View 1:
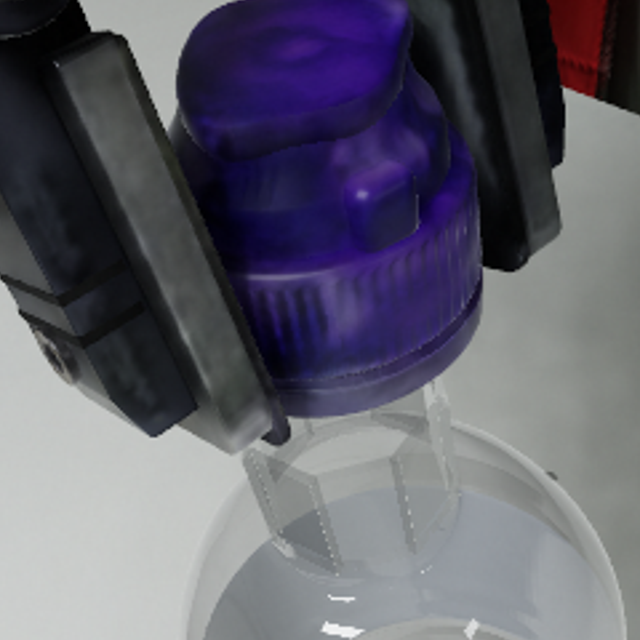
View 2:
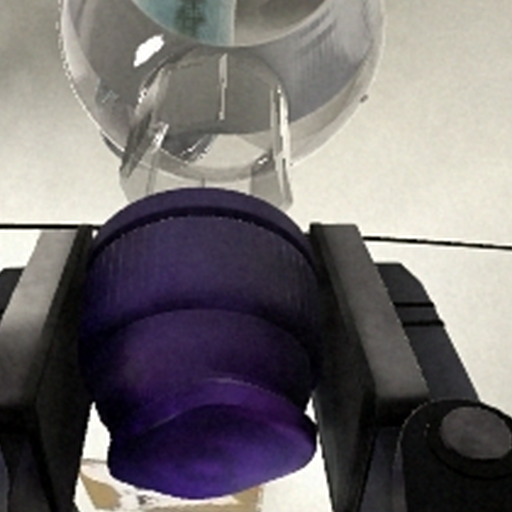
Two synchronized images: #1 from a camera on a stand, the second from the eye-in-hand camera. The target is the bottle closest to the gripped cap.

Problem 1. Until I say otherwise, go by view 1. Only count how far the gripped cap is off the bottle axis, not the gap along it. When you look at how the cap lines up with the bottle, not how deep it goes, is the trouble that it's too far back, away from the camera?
No
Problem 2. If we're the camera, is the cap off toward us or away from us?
toward us
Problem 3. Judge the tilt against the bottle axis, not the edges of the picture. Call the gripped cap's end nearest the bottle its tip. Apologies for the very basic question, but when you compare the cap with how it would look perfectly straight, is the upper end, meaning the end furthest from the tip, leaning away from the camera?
Yes
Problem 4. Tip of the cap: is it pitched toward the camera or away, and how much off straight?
Toward, 2.5°
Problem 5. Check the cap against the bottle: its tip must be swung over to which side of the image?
Right
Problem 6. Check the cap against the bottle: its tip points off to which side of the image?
Left
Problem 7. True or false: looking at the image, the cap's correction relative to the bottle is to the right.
False
